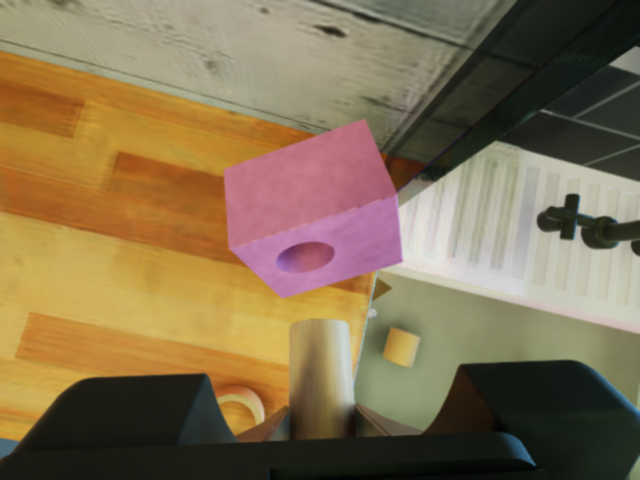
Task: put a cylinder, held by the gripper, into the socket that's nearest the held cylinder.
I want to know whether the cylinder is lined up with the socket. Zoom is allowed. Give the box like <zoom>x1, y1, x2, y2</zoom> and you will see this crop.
<zoom>150, 160, 470, 480</zoom>
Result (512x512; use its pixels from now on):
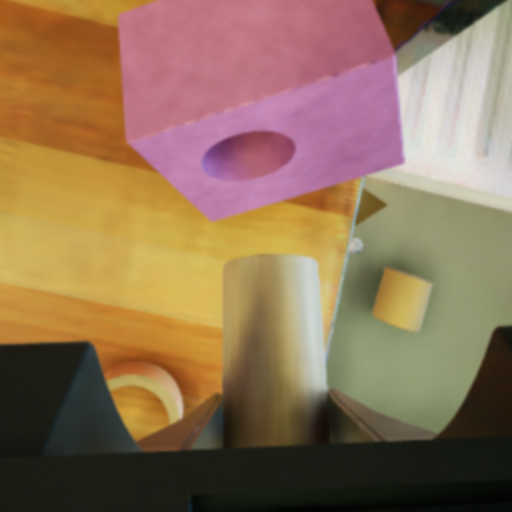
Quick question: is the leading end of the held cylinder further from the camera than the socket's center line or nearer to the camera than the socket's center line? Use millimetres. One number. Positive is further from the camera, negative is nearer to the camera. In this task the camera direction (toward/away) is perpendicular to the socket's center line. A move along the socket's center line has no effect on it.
+11.9
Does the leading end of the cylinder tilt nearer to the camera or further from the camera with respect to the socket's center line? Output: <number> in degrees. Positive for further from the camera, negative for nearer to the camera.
-6
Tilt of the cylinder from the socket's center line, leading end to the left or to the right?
Right
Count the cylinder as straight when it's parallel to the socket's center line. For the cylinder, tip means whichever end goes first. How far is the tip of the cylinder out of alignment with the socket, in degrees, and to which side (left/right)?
10 degrees, right
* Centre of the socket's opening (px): [249, 157]
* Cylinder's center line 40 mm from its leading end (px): [275, 412]
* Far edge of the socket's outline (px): [253, 178]
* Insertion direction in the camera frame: [-0.20, -0.82, 0.53]
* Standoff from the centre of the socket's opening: 31.2 mm
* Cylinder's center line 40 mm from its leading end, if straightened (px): [300, 408]
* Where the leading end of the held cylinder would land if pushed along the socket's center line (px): [251, 174]
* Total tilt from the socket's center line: 12 degrees
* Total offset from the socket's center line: 11.9 mm
